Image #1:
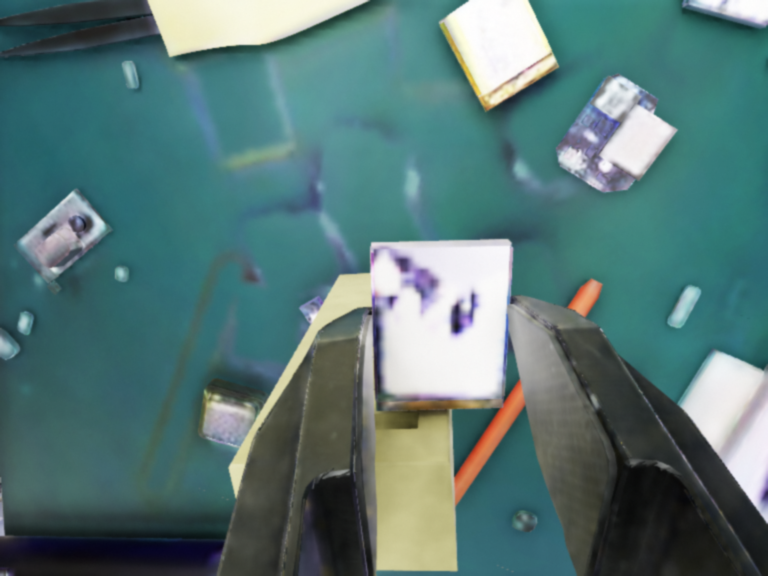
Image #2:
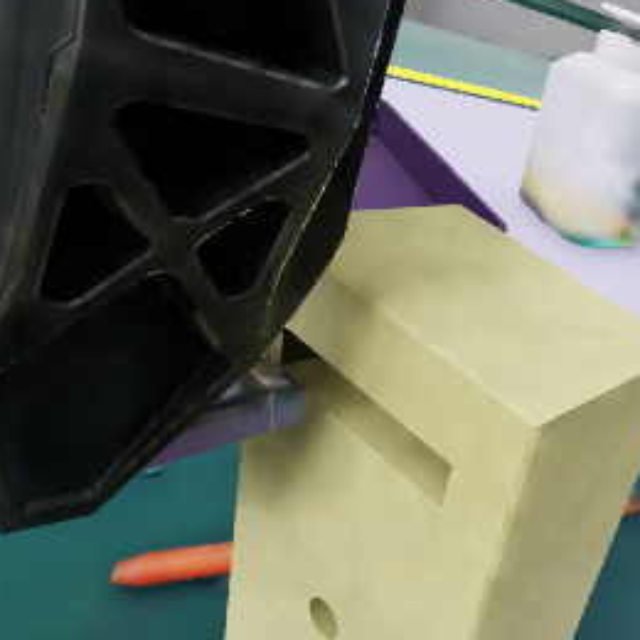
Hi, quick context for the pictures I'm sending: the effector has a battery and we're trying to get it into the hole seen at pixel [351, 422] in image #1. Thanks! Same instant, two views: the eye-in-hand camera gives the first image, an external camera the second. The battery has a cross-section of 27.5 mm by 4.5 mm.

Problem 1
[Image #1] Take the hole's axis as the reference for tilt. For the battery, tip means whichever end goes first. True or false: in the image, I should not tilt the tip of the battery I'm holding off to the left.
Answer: True

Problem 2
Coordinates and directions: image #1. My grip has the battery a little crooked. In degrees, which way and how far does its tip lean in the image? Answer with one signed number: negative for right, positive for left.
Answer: 4°

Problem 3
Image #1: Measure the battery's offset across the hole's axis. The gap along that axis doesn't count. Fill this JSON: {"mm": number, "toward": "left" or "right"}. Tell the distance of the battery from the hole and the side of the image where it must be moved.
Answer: {"mm": 19.1, "toward": "left"}

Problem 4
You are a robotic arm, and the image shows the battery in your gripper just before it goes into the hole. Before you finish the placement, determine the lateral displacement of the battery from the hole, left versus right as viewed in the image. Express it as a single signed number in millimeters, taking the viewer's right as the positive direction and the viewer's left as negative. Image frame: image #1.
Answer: +19.1 mm

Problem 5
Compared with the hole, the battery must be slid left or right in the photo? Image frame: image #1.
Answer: Left

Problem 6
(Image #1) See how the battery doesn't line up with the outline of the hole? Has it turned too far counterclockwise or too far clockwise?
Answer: counterclockwise

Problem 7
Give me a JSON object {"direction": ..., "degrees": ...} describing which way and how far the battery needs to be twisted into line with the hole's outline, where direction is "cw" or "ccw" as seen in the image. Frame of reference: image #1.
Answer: {"direction": "cw", "degrees": 7}

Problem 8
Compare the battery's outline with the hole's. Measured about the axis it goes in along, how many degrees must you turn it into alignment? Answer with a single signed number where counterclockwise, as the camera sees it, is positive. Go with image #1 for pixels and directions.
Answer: -7 degrees
